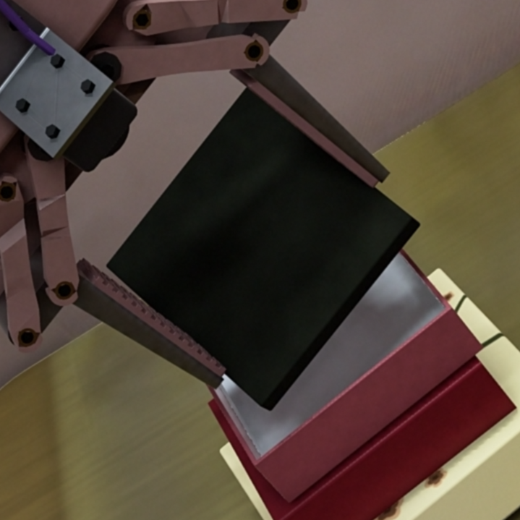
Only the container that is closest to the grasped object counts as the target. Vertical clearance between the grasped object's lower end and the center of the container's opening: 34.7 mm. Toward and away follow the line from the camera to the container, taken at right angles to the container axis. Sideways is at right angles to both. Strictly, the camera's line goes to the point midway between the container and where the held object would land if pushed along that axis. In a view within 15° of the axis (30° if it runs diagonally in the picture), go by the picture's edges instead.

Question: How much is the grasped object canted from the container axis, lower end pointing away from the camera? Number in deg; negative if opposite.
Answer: +28
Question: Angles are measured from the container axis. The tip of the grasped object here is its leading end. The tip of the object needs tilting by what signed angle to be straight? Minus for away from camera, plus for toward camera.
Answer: +28°
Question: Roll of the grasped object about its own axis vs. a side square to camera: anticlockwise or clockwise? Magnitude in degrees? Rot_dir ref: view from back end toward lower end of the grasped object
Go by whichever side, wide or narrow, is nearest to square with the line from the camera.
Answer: 6° clockwise
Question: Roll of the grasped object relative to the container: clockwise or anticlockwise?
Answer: anticlockwise
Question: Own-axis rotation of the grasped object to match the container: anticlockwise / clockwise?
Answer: clockwise
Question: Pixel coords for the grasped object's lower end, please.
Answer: (264, 249)
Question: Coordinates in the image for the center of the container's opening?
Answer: (309, 326)
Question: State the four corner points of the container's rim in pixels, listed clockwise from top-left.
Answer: (184, 342), (359, 202), (447, 308), (255, 461)
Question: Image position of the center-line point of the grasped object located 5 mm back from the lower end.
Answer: (257, 244)
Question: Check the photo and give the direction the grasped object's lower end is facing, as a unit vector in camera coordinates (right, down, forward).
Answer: [0.44, 0.25, 0.86]
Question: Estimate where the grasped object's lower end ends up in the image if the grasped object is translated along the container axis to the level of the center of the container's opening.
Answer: (320, 315)
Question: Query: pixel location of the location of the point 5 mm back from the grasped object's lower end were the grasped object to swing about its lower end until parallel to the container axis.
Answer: (255, 239)
